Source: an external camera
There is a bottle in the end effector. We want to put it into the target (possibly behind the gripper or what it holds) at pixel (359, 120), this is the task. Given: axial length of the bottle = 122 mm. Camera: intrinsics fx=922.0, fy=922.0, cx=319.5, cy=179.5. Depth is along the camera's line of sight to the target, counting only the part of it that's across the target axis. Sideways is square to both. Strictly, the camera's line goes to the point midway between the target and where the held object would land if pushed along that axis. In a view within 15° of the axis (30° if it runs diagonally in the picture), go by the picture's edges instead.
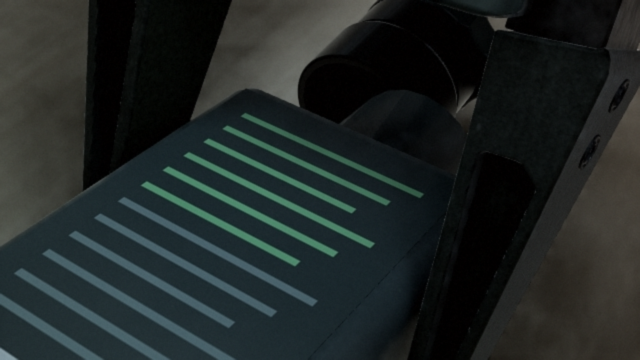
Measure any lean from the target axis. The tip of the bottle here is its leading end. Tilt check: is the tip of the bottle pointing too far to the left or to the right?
right
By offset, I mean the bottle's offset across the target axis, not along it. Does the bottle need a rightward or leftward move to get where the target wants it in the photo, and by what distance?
Leftward, 14 mm
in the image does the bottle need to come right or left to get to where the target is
left
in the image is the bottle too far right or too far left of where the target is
too far right
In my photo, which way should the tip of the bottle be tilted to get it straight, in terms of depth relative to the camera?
Toward the camera
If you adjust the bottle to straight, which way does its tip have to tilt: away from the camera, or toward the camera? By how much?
Toward the camera, 8.5 degrees
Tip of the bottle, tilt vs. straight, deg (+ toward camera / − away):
-8.5°
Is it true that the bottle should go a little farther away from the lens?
Yes
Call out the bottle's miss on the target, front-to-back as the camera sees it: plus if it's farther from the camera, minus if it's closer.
-10 mm
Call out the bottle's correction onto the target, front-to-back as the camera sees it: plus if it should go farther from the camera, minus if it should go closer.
+10 mm
